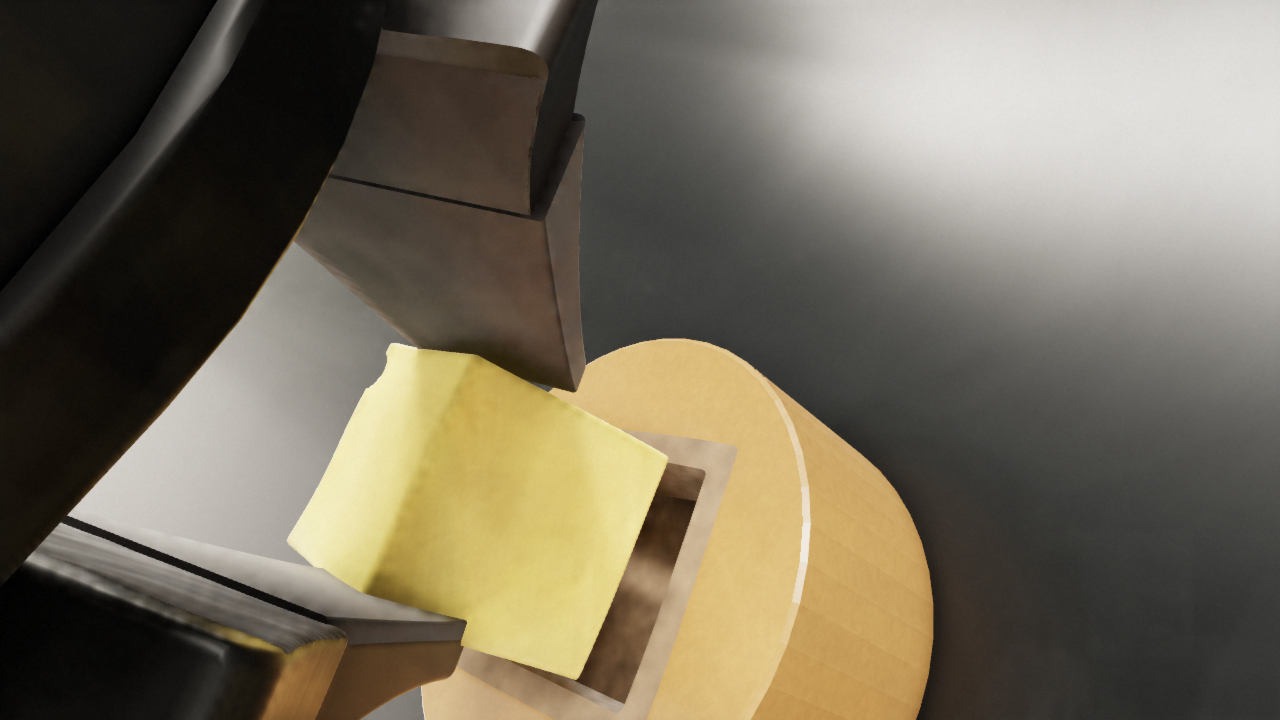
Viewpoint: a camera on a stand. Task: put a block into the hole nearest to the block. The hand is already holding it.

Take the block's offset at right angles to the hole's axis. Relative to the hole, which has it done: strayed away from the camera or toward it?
away

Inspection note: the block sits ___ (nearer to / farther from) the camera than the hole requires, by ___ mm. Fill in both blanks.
Farther from, 1.2 mm

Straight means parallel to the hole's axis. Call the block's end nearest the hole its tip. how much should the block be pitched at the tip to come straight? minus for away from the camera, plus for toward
-6°

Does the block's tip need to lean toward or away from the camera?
It needs to lean away from the camera.
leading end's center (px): (567, 539)

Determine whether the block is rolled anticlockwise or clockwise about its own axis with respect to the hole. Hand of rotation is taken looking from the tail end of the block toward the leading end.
clockwise
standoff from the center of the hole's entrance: 4.2 mm
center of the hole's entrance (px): (585, 561)
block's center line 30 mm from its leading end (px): (400, 468)

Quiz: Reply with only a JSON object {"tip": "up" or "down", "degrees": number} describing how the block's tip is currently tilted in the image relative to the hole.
{"tip": "up", "degrees": 2}

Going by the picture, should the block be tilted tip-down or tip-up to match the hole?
tip-down
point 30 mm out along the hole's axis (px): (435, 491)

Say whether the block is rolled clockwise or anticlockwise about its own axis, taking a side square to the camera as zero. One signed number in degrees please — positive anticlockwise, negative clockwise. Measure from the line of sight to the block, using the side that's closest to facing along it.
0

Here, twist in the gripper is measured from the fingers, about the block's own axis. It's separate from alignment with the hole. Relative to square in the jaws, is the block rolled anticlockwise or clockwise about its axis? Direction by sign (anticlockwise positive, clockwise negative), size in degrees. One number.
-6
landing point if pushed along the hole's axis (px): (585, 548)
